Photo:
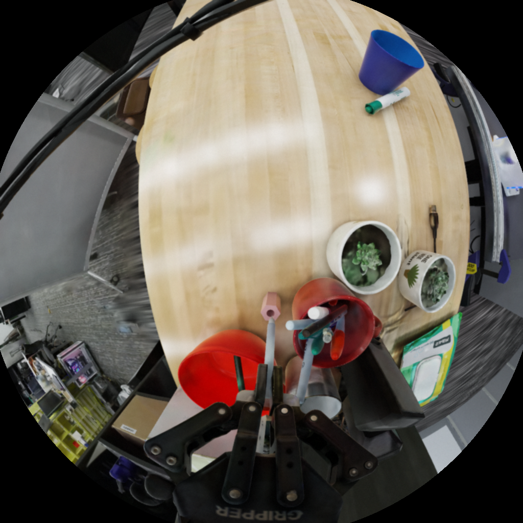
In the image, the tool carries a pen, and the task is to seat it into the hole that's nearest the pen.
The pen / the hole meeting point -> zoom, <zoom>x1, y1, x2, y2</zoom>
<zoom>210, 280, 310, 380</zoom>
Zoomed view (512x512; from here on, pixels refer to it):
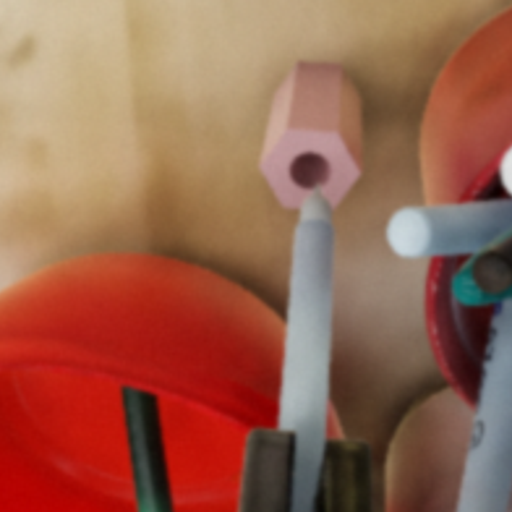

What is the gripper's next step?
Swing the pen's back end 18° toward the viewer, pivoting on its leading end. Shift the pen 2.0 mm to the left and 2.1 mm away from the viewer. Then push it straight in.
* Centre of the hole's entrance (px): (310, 171)
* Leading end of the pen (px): (318, 183)
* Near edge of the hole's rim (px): (312, 152)
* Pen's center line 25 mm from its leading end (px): (312, 273)
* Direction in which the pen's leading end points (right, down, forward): [0.08, -0.48, 0.87]
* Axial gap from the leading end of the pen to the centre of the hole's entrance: 9.9 mm
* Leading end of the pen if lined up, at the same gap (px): (308, 191)
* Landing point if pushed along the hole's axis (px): (319, 163)
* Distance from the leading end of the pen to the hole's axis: 2.8 mm
